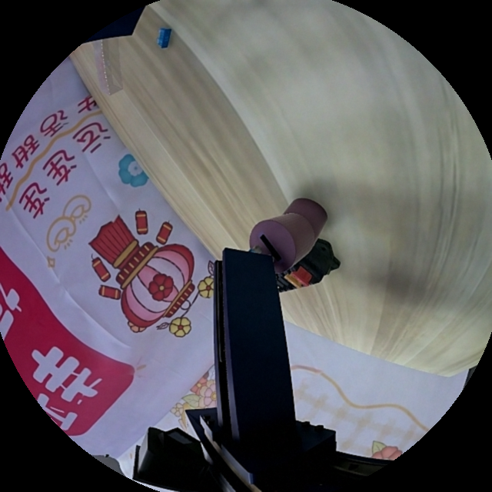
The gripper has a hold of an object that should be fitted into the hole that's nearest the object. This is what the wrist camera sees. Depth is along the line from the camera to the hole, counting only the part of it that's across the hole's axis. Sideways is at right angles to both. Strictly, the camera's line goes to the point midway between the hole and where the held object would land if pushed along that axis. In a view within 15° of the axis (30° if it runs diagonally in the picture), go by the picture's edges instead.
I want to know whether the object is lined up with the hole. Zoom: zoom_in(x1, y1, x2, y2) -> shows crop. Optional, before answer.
zoom_in(220, 210, 320, 310)
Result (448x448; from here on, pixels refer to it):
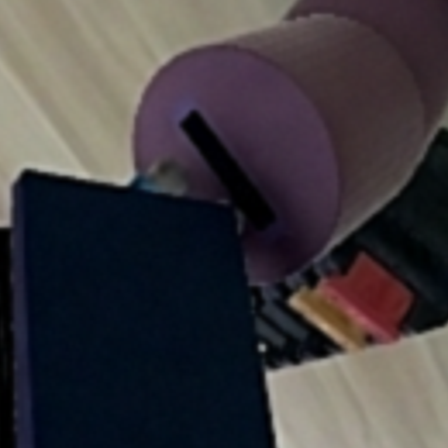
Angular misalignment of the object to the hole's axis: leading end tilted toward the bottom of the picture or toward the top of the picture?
up
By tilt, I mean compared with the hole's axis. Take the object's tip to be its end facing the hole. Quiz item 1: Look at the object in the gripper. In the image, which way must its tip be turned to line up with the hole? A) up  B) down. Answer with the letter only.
B
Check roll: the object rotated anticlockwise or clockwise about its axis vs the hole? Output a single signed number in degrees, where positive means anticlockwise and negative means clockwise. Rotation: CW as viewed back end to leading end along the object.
0
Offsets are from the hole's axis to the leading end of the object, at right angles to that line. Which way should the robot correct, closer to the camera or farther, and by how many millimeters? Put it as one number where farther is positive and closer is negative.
-3 mm
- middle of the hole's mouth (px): [227, 170]
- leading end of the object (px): [205, 185]
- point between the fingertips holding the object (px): [103, 230]
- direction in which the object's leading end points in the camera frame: [0.46, -0.61, 0.65]
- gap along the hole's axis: 2 mm
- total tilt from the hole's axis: 22°
